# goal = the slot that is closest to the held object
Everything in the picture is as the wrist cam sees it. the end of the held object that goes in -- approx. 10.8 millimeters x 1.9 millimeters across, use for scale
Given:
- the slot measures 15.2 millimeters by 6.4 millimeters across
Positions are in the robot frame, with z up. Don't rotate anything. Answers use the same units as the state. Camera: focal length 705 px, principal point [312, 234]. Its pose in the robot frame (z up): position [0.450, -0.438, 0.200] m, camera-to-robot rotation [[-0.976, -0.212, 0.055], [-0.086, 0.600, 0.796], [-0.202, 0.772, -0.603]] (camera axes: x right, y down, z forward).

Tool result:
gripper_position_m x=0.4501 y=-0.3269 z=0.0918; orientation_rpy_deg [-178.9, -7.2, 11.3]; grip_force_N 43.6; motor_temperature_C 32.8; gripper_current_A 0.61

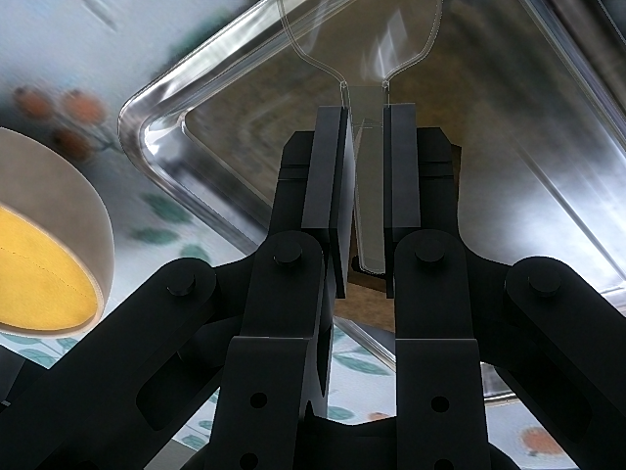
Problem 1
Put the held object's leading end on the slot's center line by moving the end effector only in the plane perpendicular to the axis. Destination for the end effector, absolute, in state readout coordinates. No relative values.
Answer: x=0.4508 y=-0.3270 z=0.0884

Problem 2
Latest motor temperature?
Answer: 32.8 C

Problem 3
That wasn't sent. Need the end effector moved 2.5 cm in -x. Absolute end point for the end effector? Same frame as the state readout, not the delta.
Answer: x=0.4251 y=-0.3269 z=0.0918
